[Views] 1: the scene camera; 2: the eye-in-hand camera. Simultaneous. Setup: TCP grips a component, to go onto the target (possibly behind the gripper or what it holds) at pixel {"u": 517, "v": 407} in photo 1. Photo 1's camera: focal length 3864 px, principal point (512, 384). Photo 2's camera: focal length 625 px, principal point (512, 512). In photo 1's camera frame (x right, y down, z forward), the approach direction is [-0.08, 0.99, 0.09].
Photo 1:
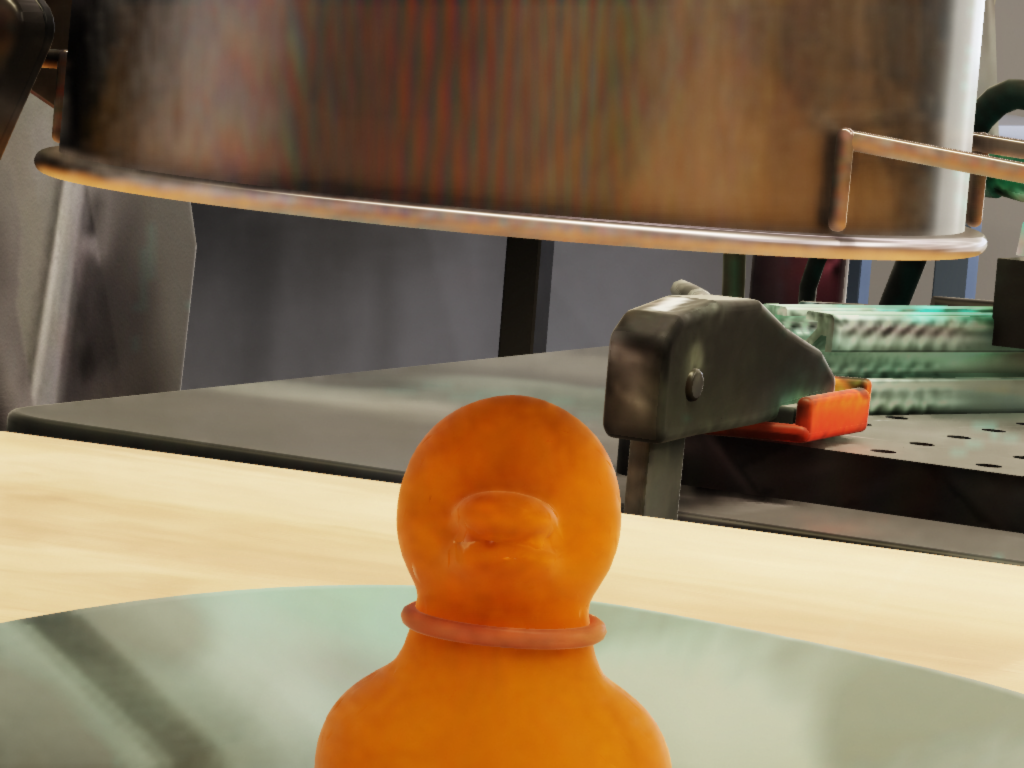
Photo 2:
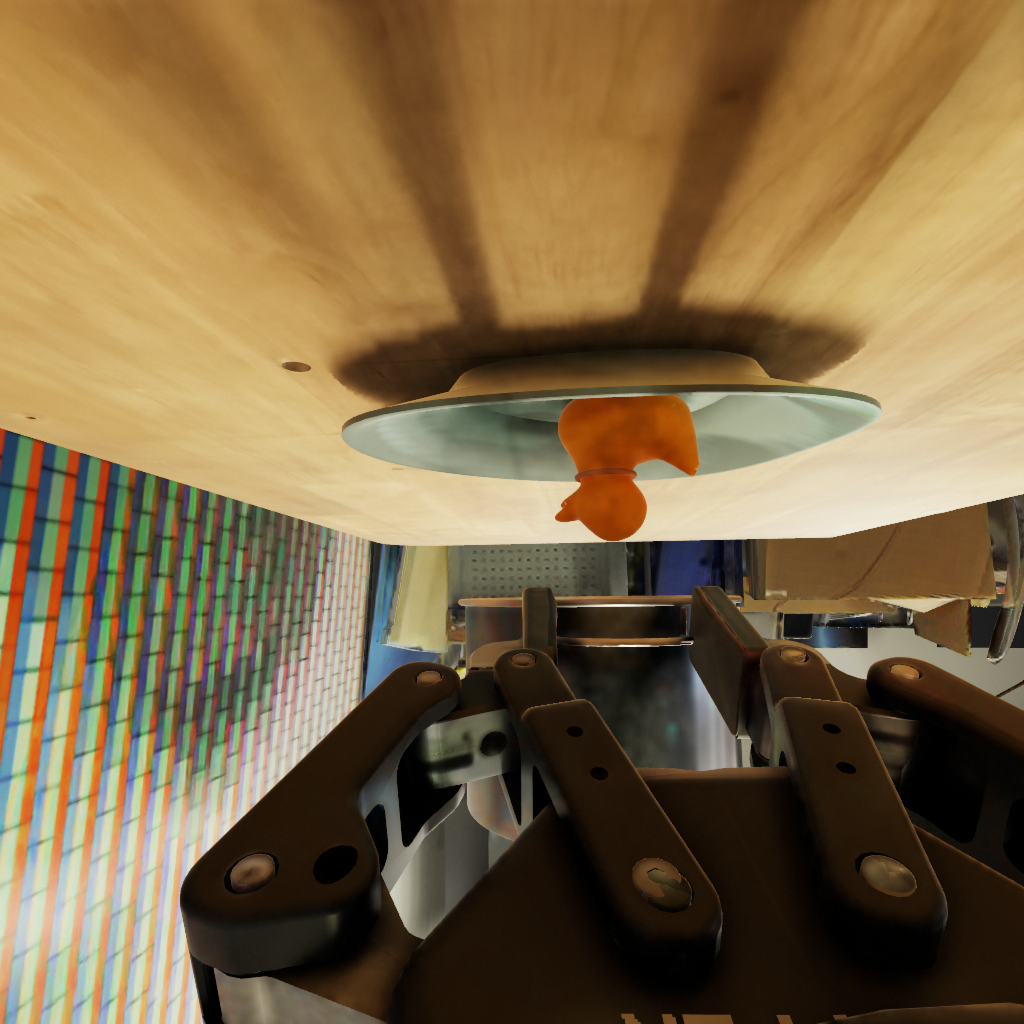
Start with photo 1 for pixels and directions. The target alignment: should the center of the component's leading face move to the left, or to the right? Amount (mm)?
Right, 2.3 mm
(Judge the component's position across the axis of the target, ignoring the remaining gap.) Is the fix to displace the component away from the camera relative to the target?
Yes
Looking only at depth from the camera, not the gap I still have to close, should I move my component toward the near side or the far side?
Toward the far side.
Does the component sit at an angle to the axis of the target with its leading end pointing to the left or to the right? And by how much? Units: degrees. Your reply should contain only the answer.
0 degrees
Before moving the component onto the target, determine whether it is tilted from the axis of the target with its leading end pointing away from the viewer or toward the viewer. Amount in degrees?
0 degrees
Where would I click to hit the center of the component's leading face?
(509, 211)
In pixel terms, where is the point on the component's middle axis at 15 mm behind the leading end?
(522, 63)
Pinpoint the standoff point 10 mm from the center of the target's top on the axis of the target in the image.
(524, 311)
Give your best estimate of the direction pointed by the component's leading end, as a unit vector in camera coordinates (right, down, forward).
[-0.09, 0.99, 0.09]
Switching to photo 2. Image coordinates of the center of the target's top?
(614, 537)
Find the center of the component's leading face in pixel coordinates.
(596, 596)
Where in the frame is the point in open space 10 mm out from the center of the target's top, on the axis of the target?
(615, 566)
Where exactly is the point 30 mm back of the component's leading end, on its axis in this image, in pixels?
(598, 685)
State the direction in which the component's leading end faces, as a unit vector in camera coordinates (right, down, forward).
[-0.01, -0.99, 0.13]
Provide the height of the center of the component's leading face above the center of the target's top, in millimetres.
20.5 mm
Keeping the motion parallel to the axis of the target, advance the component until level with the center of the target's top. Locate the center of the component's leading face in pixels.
(594, 538)
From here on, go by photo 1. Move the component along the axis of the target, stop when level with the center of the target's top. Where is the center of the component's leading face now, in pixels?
(493, 411)
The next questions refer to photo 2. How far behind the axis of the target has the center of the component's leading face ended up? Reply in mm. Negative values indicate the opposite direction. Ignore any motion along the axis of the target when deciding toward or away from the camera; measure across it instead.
0.0
